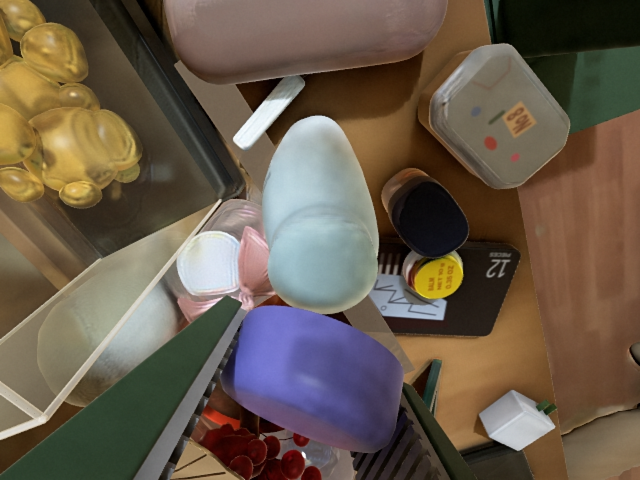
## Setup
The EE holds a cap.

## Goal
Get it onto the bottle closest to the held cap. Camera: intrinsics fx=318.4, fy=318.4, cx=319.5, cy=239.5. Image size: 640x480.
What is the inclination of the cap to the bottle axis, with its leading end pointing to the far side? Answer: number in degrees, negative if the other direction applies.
-24
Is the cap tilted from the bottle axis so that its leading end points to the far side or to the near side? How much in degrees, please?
Near side, 24°
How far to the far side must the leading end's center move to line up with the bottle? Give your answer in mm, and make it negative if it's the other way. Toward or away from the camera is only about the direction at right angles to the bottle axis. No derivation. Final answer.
-3
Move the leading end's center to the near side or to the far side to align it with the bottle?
Near side
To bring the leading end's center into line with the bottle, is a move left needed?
No
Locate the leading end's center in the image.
(320, 350)
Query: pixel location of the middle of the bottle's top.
(322, 270)
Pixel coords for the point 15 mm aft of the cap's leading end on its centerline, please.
(299, 412)
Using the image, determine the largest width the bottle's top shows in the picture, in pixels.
110 px
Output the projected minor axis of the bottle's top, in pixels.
93 px
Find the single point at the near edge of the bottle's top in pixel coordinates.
(322, 219)
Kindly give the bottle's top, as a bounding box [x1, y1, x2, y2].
[267, 220, 377, 314]
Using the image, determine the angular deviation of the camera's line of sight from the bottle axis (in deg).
32°
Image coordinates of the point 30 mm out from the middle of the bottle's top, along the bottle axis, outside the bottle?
(324, 333)
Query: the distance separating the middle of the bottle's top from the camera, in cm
11.0 cm
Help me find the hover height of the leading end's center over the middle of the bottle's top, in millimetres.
33 mm
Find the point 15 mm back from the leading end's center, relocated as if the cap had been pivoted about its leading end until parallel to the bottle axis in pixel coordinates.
(320, 404)
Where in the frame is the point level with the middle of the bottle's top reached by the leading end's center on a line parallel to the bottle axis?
(319, 279)
